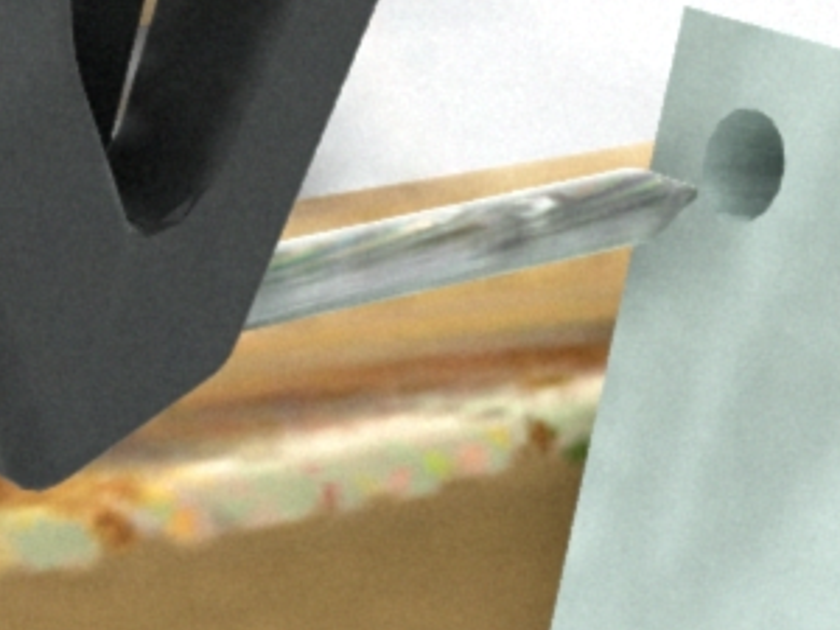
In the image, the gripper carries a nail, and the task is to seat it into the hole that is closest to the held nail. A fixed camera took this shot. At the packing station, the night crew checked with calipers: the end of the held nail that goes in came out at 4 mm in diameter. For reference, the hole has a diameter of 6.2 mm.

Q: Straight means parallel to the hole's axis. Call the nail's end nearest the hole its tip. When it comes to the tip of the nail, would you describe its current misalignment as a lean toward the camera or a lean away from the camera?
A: Away
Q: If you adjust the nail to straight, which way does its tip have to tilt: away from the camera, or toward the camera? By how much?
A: Toward the camera, 12 degrees
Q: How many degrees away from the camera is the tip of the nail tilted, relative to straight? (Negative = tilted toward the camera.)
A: 12°
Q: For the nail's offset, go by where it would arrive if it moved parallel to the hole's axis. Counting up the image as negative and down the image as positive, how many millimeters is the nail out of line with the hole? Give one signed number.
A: +1.8 mm
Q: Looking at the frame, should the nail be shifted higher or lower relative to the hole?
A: Higher
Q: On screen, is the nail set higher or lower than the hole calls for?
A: lower
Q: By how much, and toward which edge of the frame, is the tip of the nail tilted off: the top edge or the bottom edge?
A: 12° toward the top edge
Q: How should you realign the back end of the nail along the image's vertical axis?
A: Tilt it up
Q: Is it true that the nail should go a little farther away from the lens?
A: No
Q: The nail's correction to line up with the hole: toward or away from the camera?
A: Toward
